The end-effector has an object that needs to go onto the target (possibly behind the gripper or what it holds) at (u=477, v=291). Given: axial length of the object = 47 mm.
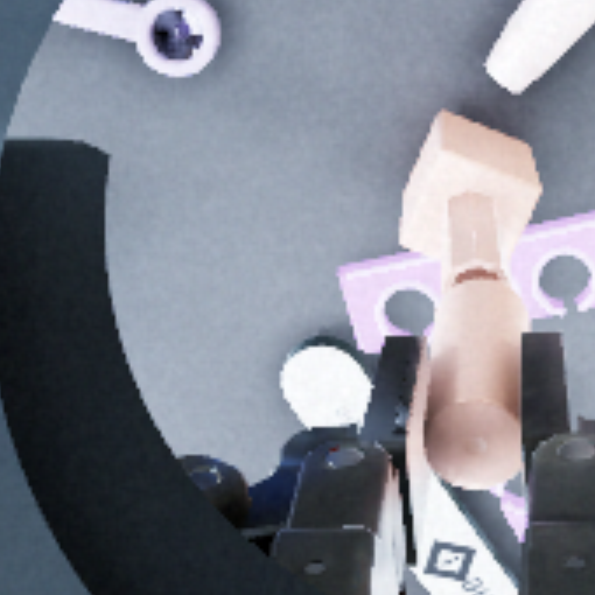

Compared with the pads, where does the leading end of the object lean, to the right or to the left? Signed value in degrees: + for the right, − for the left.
0
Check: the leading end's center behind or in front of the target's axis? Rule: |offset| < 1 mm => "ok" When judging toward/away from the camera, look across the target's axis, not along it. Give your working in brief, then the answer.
Leading end at (482, 321), target at (477, 291)
Gap along the axis ≈ 4.5 mm
Pushed straight on, it lands at (481, 312)
Its miss has a component of 20.8 px away from the viewer
Scale that way ≈ 4.71 px/mm
Offset = 20.8 / 4.71 = 4.4 mm
Answer: Behind
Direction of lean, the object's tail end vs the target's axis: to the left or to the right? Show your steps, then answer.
Leading end at (482, 321)
30 mm back along its center line: (477, 395)
If it were straight, that would be at (489, 395)
The difference has a component of 11.2 px to the left
At about 5.99 px/mm, that's 11.2 / 5.99 = 1.9 mm
Its tail end leans asin(1.9 / 30) = 4° that way, so its leading end points to the right
Answer: Left
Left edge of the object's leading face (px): (435, 324)
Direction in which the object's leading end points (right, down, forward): [0.01, -0.22, 0.97]
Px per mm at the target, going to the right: 5.2
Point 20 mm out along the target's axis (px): (481, 335)
